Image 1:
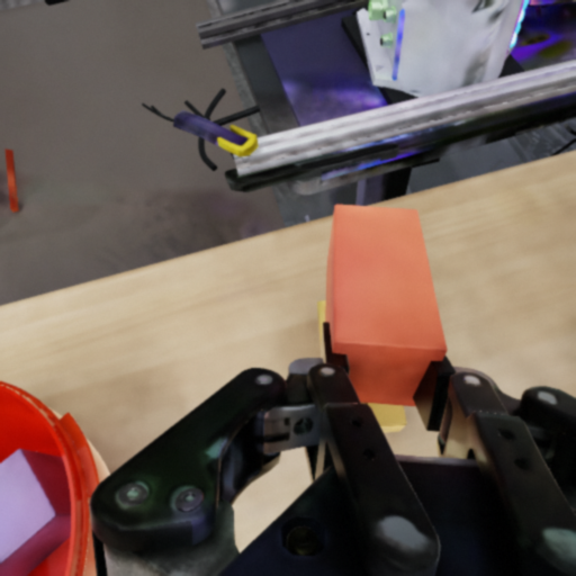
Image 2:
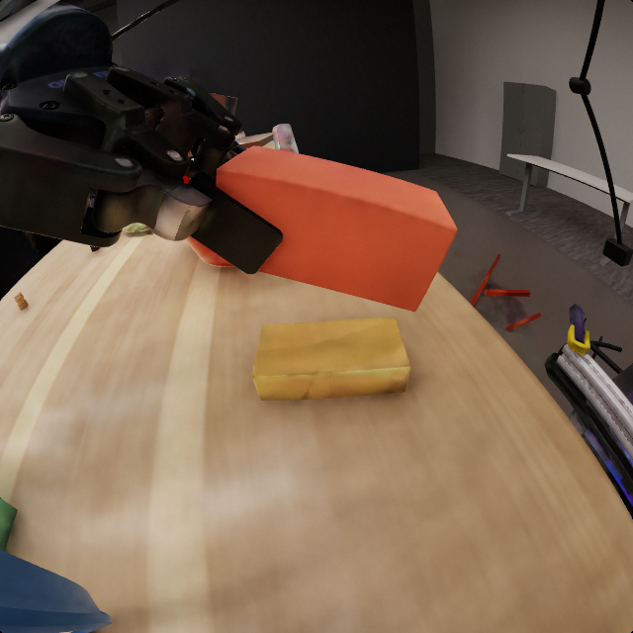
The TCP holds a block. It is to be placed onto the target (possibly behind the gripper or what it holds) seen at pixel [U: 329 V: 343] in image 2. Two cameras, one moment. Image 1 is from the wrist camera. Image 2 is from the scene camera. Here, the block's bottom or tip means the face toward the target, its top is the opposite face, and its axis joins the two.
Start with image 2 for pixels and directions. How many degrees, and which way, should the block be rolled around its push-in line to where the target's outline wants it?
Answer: 8° counterclockwise.
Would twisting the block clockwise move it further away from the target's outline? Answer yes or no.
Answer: Yes
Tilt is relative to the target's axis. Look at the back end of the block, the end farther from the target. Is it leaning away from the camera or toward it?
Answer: Toward it
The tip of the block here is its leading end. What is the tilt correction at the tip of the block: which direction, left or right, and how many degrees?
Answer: Right, 16°
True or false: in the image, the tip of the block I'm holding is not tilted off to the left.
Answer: False
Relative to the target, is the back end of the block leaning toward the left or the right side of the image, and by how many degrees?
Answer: Toward the right side, 16 degrees
